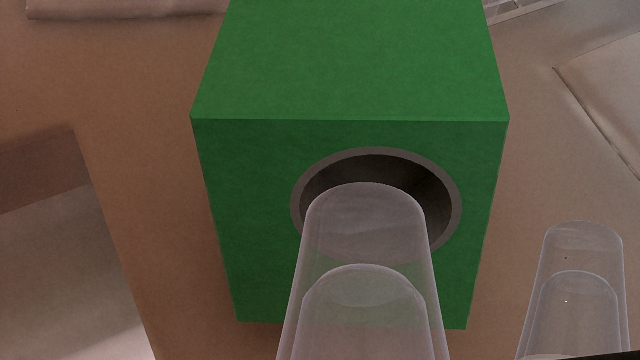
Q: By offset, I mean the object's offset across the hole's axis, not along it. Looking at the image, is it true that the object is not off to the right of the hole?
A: Yes

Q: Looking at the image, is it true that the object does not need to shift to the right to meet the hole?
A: No

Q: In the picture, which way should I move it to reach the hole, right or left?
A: right

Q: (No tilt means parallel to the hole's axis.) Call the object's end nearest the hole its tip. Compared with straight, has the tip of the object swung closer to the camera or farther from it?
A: closer

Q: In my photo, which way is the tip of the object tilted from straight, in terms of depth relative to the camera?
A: Toward the camera

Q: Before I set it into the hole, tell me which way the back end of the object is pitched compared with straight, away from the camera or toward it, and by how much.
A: Away from the camera by 4.1°
